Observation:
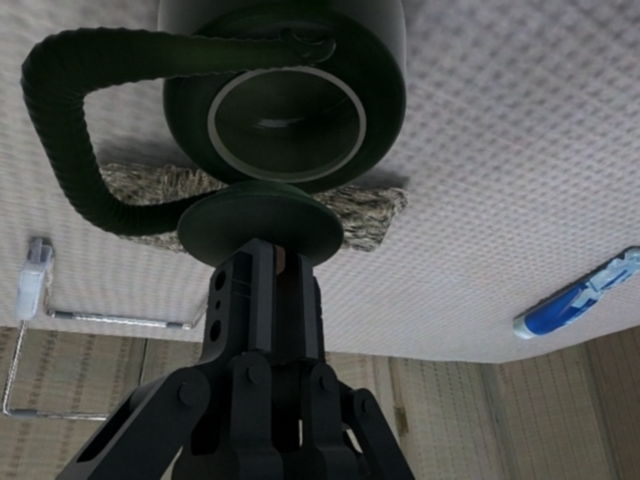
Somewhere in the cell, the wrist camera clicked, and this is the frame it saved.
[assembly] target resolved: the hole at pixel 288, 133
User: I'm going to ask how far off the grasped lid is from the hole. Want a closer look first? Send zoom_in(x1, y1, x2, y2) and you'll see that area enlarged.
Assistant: zoom_in(140, 30, 430, 320)
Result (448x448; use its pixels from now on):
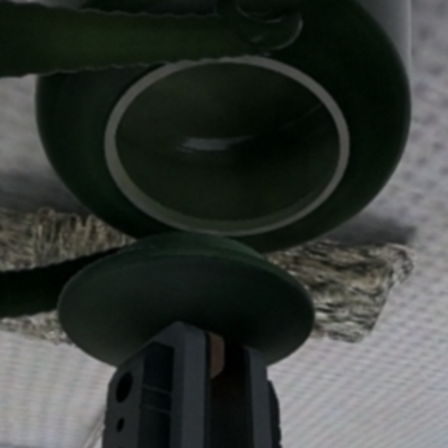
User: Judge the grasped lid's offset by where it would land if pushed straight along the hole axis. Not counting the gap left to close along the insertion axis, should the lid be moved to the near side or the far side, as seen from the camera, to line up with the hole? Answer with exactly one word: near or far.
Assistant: near
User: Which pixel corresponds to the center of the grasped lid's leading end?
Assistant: (191, 282)
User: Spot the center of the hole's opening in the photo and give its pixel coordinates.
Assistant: (229, 160)
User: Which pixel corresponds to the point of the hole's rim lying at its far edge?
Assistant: (227, 232)
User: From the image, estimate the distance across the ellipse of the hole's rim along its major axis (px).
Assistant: 226
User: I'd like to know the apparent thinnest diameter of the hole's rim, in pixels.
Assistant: 168
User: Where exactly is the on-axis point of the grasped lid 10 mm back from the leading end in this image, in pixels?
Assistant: (190, 316)
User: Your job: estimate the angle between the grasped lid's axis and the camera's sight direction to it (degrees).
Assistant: 57
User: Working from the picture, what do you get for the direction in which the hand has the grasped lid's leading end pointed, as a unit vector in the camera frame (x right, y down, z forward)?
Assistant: [-0.05, -0.87, 0.48]
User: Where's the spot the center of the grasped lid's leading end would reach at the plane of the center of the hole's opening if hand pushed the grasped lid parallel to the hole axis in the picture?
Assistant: (191, 227)
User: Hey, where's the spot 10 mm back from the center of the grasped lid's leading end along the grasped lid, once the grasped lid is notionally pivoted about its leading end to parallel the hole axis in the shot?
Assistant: (190, 316)
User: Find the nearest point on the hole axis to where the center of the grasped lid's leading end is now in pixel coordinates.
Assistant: (231, 219)
